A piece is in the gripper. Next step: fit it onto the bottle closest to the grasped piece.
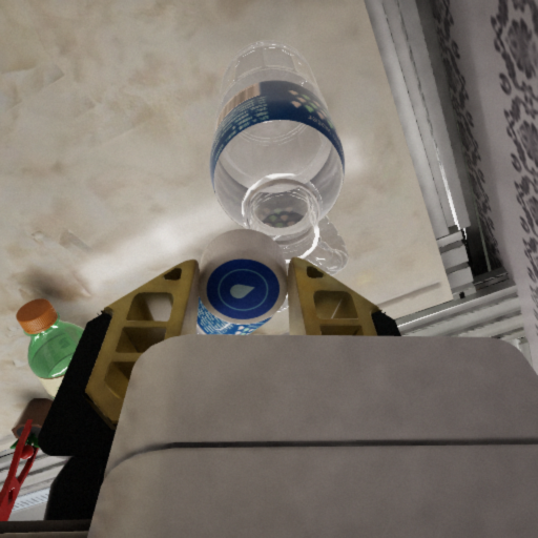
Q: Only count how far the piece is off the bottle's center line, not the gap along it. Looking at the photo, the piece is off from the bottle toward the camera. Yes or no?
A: No
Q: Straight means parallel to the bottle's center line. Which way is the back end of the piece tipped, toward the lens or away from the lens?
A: Toward the lens
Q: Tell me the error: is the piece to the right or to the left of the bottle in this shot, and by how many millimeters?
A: To the left, 15.9 millimeters
